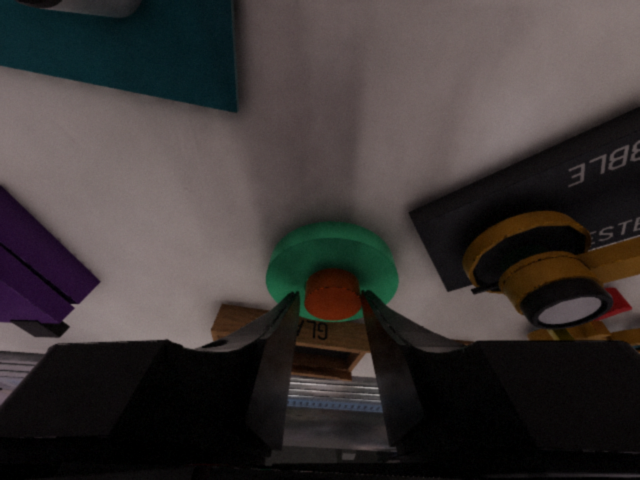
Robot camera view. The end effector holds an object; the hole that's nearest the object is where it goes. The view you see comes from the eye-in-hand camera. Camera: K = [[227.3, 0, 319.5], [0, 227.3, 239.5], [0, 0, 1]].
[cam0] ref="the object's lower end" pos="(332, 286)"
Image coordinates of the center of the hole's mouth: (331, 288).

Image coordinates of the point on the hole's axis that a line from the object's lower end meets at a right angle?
(331, 289)
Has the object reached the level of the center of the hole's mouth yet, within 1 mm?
yes
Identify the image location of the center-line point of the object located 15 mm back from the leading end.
(332, 305)
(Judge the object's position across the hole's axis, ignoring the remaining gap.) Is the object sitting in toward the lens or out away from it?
in
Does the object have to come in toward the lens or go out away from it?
out
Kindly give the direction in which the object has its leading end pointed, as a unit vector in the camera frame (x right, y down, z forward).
[0.02, -0.64, 0.77]
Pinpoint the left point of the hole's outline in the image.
(304, 288)
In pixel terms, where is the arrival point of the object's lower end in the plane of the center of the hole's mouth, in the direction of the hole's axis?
(332, 285)
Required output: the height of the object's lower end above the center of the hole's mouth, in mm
1 mm
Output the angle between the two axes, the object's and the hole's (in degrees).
1°
